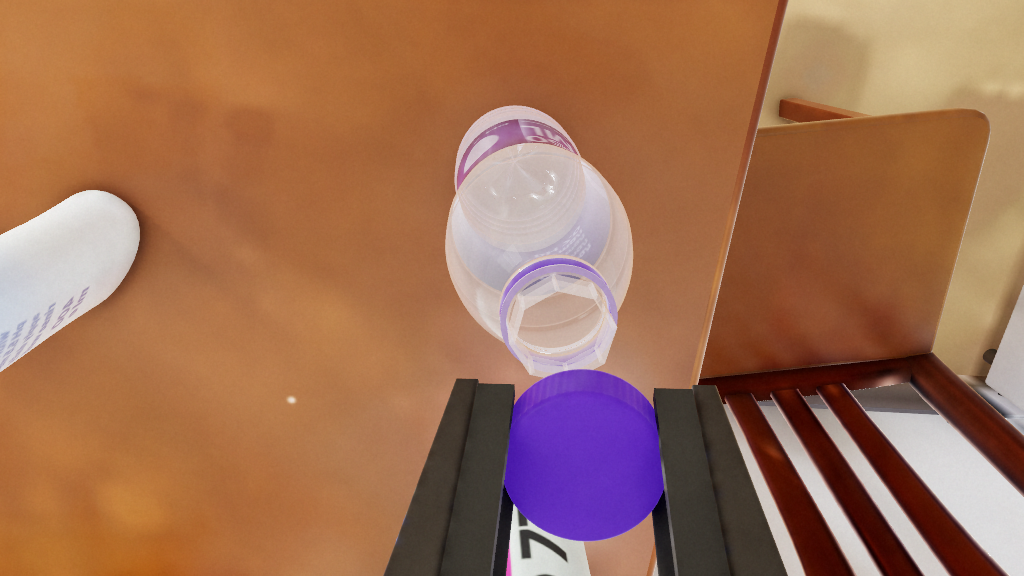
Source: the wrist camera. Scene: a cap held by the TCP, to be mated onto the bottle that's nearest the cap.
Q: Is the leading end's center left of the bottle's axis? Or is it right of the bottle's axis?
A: Left
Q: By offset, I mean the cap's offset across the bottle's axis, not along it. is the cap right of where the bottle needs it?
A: no
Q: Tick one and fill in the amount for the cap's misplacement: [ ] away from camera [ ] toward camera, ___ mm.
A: Away from camera, 7.5 mm
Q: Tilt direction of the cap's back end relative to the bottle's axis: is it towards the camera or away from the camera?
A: Towards
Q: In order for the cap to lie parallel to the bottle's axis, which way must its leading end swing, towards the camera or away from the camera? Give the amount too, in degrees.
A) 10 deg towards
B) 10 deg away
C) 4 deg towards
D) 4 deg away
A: A
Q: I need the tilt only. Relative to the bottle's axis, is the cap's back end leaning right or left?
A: Left
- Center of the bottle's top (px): x=563, y=335
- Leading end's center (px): x=582, y=442
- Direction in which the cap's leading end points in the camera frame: [0.10, -0.24, 0.96]
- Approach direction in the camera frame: [-0.05, -0.38, 0.93]
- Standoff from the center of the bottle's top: 34.1 mm
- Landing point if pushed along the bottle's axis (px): x=562, y=363
